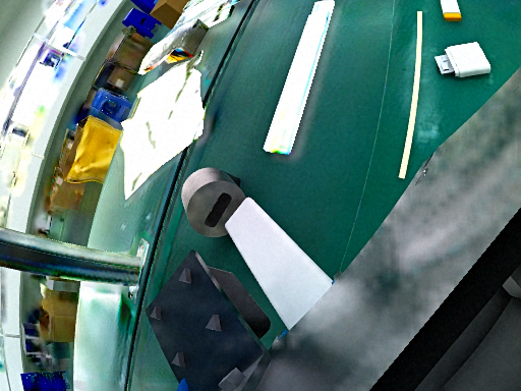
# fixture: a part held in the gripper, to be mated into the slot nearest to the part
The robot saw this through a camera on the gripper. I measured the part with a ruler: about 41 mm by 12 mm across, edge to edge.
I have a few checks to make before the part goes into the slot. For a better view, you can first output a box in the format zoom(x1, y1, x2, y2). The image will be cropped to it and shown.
zoom(200, 110, 400, 310)
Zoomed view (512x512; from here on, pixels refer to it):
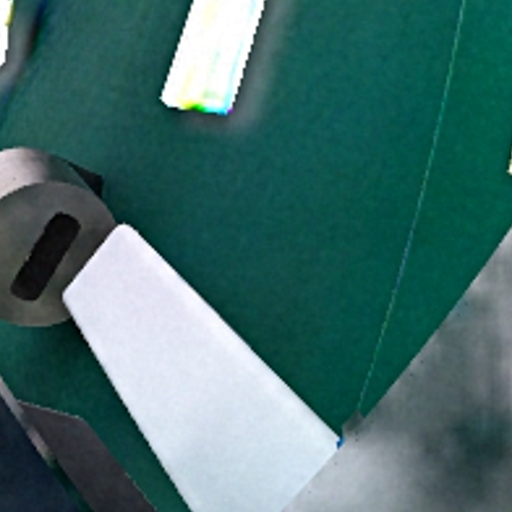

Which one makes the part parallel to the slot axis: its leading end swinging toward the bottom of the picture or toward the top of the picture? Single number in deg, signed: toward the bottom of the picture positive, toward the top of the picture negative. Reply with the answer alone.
-2

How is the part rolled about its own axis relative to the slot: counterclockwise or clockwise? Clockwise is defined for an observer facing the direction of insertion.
Clockwise

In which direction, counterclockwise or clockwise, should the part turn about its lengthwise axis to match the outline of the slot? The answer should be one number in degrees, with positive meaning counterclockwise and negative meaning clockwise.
8

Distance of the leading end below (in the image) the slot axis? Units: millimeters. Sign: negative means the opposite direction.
-5

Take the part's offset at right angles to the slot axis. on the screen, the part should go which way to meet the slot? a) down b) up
a

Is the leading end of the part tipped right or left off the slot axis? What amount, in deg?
0°

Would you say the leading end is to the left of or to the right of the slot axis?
Right
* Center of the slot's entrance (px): [44, 258]
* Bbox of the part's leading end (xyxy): [58, 220, 142, 312]
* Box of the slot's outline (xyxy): [10, 213, 80, 300]
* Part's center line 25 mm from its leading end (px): [121, 294]
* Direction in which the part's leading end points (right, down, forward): [-0.38, -0.35, 0.86]
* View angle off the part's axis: 31°
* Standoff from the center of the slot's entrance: 27 mm
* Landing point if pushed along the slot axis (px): [81, 240]
